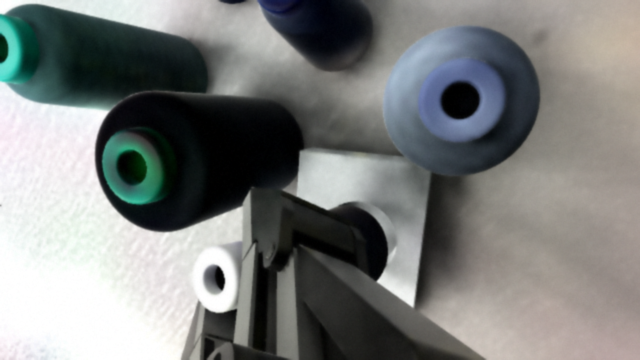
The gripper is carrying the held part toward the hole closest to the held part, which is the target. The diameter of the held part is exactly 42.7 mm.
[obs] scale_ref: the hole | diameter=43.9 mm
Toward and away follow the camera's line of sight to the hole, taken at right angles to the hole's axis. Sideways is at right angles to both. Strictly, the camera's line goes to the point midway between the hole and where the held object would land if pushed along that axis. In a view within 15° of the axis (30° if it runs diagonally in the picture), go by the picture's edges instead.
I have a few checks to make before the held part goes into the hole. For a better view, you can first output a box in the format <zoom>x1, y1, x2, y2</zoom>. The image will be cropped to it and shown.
<zoom>170, 70, 460, 360</zoom>
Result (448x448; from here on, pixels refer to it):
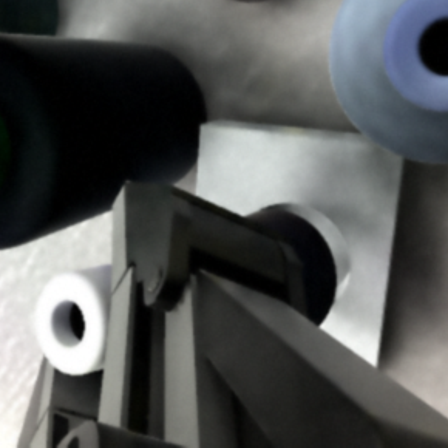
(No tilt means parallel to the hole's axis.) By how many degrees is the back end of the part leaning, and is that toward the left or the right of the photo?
18.8°, toward the left.
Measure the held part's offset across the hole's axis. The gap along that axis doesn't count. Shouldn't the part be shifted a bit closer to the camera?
No
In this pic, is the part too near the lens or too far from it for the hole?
Too near
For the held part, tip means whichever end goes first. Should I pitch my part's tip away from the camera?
No.
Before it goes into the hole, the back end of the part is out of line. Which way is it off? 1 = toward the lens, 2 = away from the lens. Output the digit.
1
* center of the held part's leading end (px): [277, 274]
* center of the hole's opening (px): [289, 261]
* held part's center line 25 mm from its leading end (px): [238, 283]
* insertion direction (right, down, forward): [0.27, -0.15, 0.95]
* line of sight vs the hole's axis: 20.4 degrees
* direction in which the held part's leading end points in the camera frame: [0.52, 0.05, 0.86]
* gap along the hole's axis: 24 mm
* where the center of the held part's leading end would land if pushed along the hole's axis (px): [290, 253]
